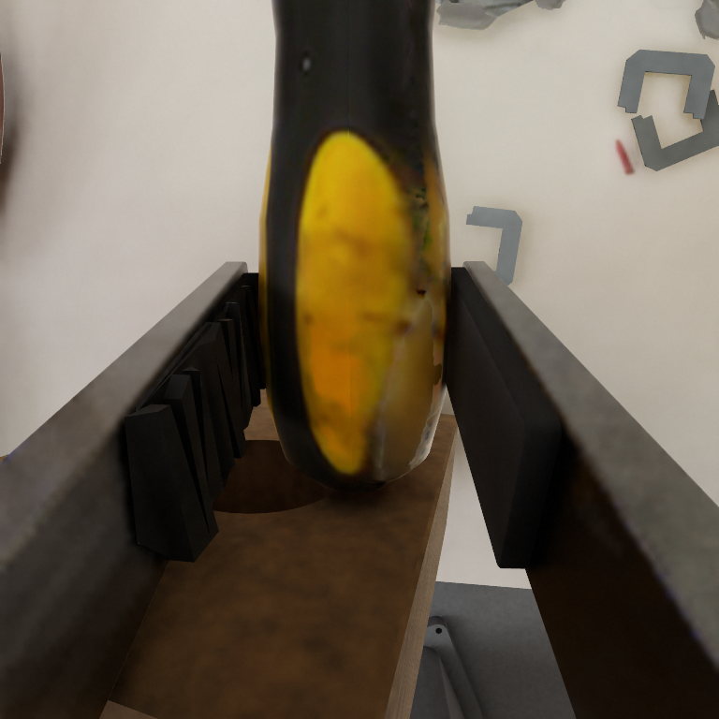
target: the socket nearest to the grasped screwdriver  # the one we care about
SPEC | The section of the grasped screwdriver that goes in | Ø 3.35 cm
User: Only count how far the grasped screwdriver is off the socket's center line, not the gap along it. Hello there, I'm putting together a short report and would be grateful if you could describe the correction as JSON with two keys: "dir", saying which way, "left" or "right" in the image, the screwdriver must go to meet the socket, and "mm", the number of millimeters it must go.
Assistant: {"dir": "left", "mm": 19.6}
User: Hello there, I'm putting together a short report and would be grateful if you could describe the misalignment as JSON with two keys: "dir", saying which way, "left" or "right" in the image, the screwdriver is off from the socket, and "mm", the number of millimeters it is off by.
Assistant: {"dir": "right", "mm": 19.6}
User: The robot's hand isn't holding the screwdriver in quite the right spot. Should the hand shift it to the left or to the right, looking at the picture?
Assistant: It should shift it to the left.
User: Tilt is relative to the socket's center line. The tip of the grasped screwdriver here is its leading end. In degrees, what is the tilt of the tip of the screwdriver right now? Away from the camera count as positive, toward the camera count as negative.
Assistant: +7°
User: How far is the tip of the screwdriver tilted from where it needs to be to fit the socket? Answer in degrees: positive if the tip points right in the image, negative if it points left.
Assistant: +4°
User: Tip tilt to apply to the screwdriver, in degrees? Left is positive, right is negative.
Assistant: +4°
